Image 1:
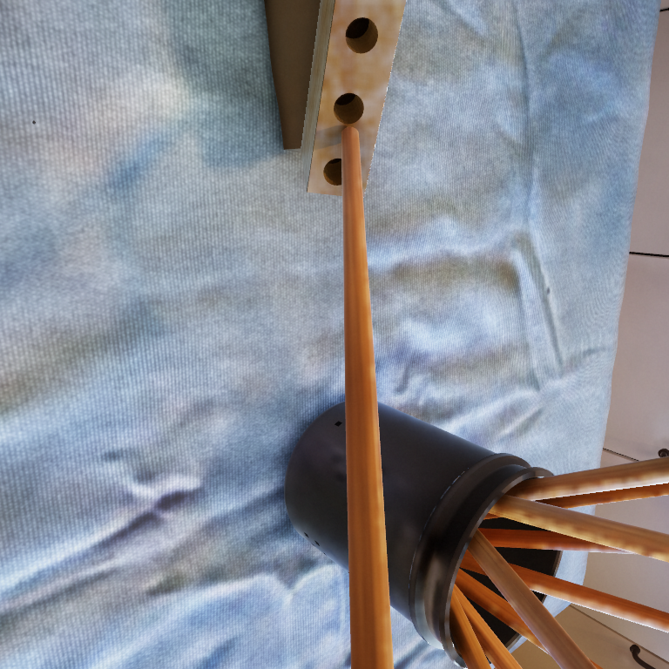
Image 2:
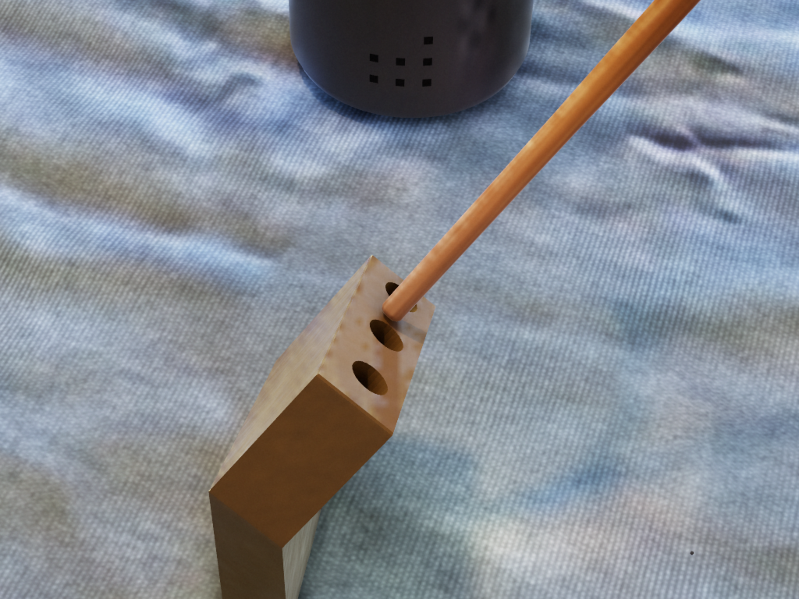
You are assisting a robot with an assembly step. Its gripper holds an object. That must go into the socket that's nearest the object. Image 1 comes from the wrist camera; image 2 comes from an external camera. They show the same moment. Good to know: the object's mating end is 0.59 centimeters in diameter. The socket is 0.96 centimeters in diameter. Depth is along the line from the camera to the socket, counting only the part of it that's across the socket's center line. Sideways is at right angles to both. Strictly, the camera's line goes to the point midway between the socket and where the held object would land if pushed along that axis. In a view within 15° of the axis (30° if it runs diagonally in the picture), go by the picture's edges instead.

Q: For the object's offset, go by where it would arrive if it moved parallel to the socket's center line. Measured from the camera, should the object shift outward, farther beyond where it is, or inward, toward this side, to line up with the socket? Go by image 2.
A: Inward
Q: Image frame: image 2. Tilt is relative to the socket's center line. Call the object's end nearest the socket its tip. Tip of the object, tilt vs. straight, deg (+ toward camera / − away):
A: 16°
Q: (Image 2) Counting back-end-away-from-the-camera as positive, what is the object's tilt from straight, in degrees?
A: 16 degrees
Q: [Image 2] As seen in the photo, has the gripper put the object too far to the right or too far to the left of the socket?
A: It has put it too far to the left.
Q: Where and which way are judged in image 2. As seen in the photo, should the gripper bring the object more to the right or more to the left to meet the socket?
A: It should bring it more to the right.
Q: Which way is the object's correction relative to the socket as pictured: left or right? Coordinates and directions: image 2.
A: Right
